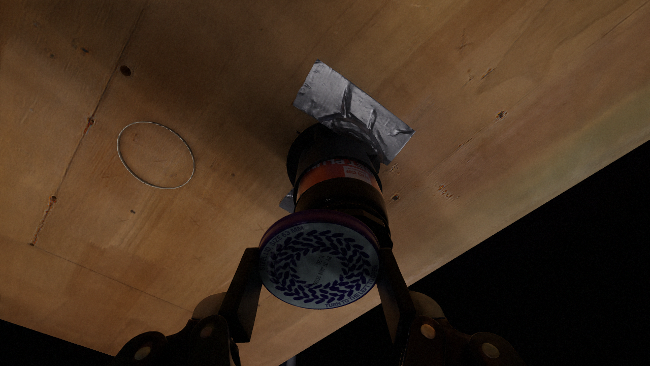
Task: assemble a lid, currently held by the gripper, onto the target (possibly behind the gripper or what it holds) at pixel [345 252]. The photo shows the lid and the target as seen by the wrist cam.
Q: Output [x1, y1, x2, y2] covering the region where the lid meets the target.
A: [200, 96, 470, 366]
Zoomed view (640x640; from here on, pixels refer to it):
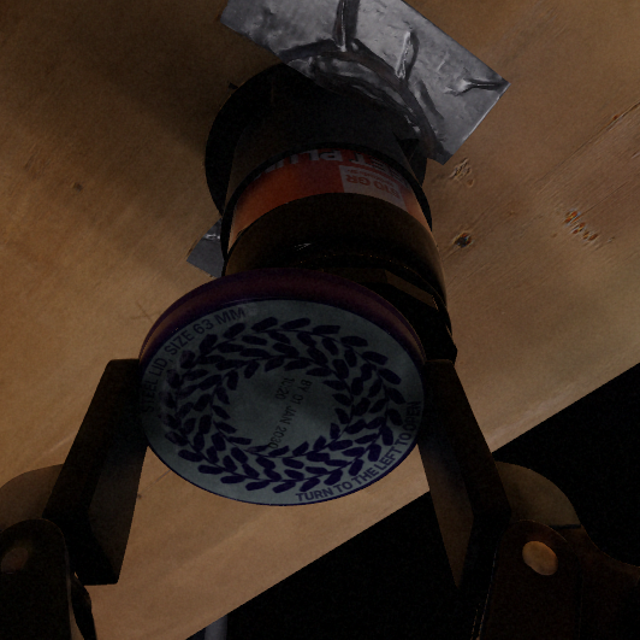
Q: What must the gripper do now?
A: Move the lid 1.6 cm right and 1.1 cm to the far side. Then guide it straight on.
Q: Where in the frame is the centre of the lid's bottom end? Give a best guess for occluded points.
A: [282, 385]
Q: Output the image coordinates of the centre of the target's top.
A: [344, 371]
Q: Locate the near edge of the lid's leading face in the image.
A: [269, 265]
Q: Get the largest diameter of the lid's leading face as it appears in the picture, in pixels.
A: 290
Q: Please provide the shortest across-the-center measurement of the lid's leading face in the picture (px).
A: 213
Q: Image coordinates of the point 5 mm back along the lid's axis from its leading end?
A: [282, 402]
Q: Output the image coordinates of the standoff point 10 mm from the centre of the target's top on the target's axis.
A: [348, 400]
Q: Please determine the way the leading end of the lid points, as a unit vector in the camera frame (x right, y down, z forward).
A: [-0.01, -0.46, 0.89]
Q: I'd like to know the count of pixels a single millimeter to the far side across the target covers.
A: 2.8
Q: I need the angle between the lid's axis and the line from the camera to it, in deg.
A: 46.1
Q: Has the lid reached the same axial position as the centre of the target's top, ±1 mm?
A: No
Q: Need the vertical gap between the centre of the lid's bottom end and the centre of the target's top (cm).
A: 1.4
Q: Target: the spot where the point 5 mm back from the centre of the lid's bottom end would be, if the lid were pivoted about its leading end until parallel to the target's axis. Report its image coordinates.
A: [282, 403]
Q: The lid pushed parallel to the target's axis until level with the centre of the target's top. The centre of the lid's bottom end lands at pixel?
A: [282, 344]
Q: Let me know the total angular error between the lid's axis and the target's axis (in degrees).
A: 1.1
